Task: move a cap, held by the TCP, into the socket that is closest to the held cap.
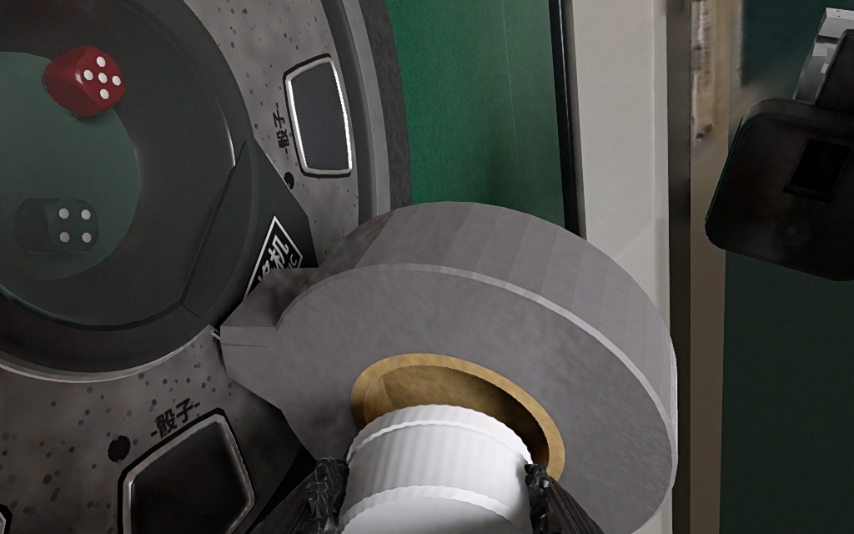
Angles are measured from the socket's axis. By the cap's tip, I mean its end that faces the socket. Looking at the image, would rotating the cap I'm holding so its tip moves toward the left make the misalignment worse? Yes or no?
Yes
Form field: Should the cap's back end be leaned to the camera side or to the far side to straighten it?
The back end should be leaned 5.8° to the far side.
